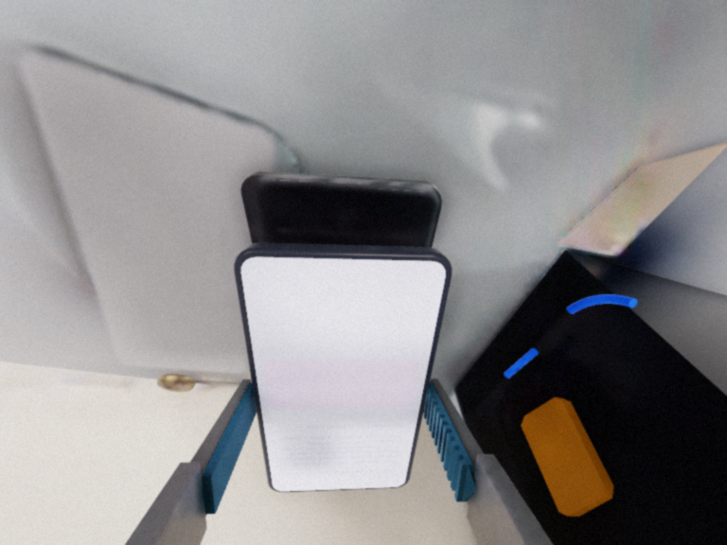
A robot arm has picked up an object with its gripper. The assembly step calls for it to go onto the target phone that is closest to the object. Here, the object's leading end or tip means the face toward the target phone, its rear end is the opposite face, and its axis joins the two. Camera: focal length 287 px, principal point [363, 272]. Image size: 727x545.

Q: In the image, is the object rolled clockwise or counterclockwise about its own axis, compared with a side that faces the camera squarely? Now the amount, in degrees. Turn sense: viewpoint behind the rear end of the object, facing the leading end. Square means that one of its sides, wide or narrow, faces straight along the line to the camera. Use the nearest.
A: Clockwise, 1 degree
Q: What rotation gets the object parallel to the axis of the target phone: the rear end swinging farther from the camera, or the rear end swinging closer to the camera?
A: Farther
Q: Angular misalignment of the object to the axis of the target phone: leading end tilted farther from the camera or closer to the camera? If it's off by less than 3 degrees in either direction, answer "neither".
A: Farther
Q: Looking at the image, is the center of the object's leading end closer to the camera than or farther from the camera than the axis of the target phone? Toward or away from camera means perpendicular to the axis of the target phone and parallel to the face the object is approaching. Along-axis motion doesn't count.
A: Farther
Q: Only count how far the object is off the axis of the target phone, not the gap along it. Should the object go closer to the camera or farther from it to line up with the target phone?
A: Closer
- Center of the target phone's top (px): [342, 331]
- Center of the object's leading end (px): [342, 387]
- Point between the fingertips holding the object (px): [342, 395]
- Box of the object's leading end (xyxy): [236, 240, 450, 479]
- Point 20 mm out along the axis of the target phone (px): [342, 361]
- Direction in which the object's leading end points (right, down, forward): [-0.06, -0.44, 0.90]
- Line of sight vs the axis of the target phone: 49 degrees
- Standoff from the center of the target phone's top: 32.5 mm
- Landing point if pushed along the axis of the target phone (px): [343, 336]
